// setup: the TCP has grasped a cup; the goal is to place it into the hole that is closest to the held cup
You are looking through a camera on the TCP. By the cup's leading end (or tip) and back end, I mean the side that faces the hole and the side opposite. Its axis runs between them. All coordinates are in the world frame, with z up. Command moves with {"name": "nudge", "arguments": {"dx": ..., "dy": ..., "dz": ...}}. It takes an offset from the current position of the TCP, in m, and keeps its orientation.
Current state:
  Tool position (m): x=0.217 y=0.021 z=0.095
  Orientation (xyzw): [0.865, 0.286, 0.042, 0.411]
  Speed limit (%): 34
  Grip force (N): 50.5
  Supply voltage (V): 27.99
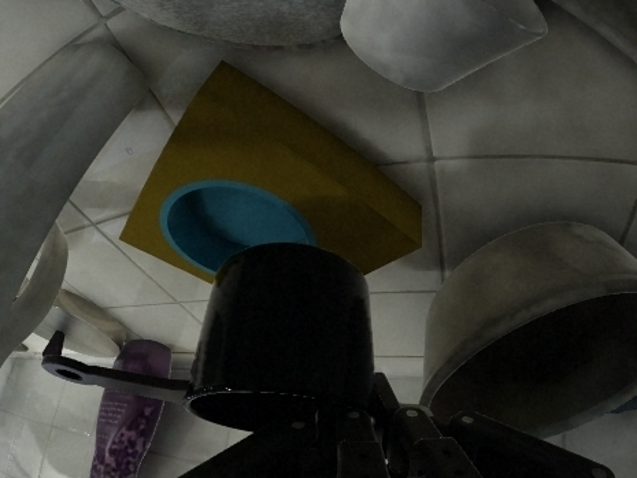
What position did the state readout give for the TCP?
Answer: x=0.217 y=0.021 z=0.095
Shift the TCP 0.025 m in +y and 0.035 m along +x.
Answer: {"name": "nudge", "arguments": {"dx": 0.035, "dy": 0.025, "dz": 0.000}}
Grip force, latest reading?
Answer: 50.5 N
